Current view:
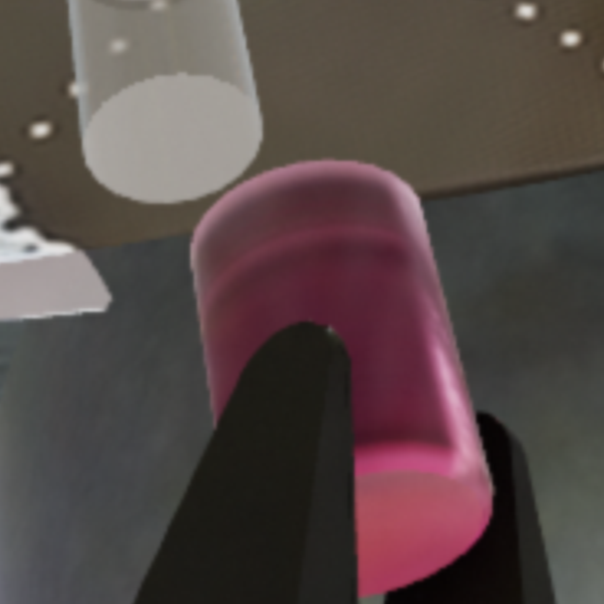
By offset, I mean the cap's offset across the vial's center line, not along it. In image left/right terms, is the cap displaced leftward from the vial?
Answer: No

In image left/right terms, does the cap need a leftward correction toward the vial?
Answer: Yes

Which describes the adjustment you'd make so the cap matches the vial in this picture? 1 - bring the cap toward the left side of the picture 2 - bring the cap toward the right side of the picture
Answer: 1

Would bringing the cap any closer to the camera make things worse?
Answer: No

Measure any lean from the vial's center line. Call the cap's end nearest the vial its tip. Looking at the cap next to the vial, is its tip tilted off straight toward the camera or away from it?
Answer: Its tip is tilted off toward the camera.
